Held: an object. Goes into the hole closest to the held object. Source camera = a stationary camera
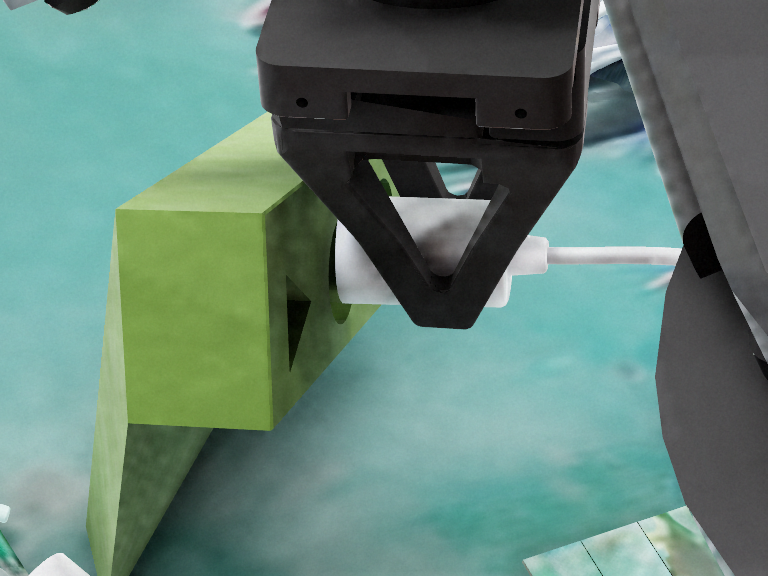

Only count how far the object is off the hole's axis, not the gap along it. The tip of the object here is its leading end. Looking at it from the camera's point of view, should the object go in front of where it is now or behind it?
behind

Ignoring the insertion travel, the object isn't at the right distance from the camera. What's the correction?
Move it farther from the camera.

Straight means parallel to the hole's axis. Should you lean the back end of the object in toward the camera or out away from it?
toward

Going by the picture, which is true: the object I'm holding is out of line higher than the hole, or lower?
higher

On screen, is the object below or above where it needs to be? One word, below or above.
above

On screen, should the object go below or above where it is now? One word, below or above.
below
